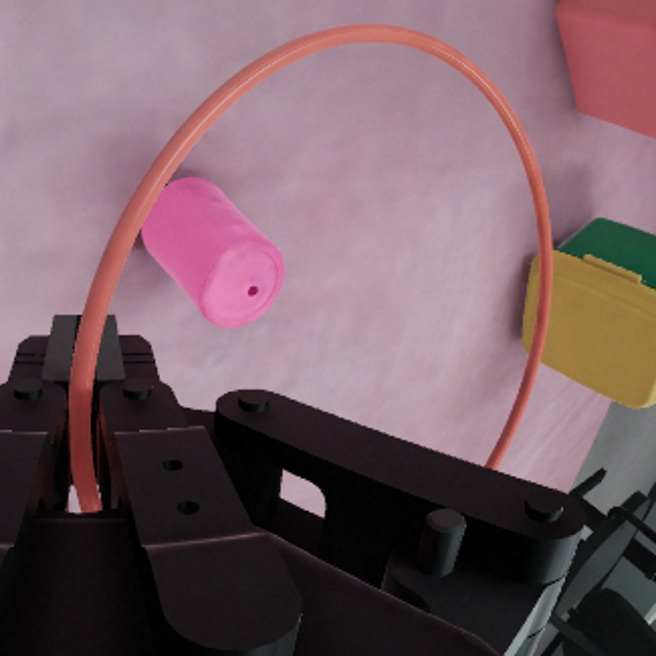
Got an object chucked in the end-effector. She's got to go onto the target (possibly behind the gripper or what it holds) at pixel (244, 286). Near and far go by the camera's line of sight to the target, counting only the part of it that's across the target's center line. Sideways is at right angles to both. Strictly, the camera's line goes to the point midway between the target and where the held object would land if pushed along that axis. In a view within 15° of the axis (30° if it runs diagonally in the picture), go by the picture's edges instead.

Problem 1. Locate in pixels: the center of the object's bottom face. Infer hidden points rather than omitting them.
[374, 356]
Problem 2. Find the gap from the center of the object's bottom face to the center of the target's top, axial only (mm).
49.0
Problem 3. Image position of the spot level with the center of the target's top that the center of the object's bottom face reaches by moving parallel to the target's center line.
[260, 264]
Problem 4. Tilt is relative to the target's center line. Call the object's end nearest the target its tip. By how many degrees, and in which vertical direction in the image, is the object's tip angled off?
13° down
